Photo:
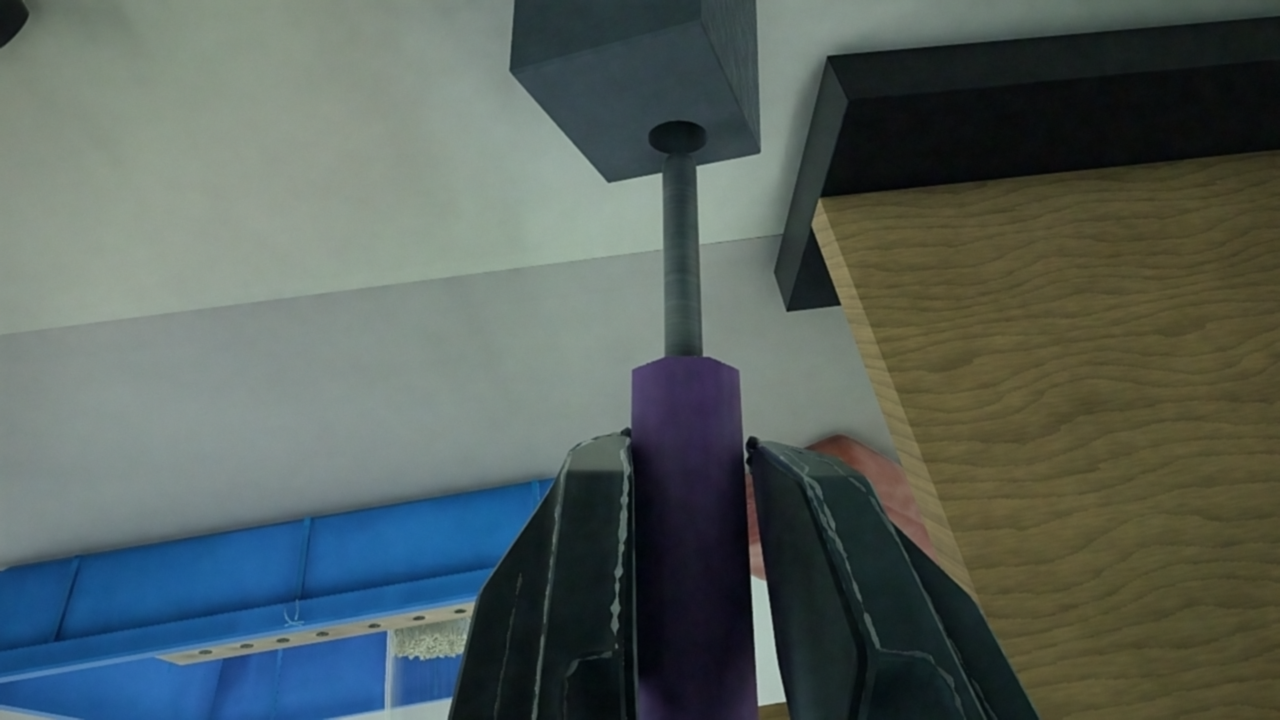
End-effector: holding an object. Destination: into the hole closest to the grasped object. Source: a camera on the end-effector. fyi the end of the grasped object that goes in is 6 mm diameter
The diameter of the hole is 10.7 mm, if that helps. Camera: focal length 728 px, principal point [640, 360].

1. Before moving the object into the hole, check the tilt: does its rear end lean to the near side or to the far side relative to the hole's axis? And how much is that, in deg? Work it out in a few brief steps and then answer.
If it were straight, the object would be seen about 59° from end-on
It's seen about 51° from end-on
Its rear end leans 59 - 51 = 8° to the near side, so its leading end points to the far side
Answer: 8 degrees to the near side
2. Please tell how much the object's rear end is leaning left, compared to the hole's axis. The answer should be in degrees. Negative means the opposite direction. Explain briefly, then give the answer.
Leading end at [679, 155]
50 mm back along its center line: [685, 426]
If it were straight, that would be at [678, 437]
The difference has a component of 6.6 px right
At about 6.55 px/mm, that's 6.6 / 6.55 = 1.0 mm
Its rear end leans asin(1.0 / 50) = 1° that way, so its leading end points left
Answer: -1
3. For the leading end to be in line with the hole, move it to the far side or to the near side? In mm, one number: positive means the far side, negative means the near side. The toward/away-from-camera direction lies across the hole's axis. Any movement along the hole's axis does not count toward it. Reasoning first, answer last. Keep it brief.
Leading end at [679, 155], hole at [678, 138]
Gap along the axis ≈ 3.2 mm
Pushed straight in, it lands at [679, 139]
Its miss has a component of 1.1 px to the far side
Scale that way ≈ 3.17 px/mm
Offset = 1.1 / 3.17 = 0.3 mm
Answer: -0.3
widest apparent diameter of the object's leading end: 29 px
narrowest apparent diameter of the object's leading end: 19 px
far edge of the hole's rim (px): [678, 154]
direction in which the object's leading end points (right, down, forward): [0.00, -0.92, 0.40]
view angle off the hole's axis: 58 degrees
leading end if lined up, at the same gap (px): [678, 154]
